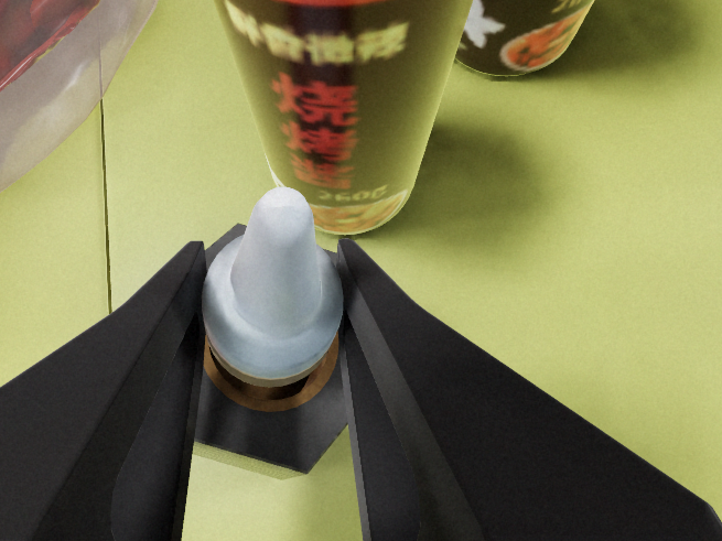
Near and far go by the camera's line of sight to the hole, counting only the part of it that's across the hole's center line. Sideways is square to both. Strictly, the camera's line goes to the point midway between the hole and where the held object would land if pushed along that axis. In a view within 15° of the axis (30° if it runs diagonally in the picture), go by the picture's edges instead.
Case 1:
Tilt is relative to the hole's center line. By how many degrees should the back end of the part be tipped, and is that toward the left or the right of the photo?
5°, toward the right.
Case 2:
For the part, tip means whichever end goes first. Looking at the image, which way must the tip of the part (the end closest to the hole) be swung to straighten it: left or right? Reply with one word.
left
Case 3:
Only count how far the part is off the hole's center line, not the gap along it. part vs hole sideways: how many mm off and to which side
2 mm, left
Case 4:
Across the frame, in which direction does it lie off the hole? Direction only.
left
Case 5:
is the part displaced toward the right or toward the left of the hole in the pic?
toward the left
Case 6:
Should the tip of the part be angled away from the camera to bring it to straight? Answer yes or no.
no
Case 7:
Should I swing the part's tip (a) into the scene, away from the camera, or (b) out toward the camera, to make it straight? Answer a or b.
b
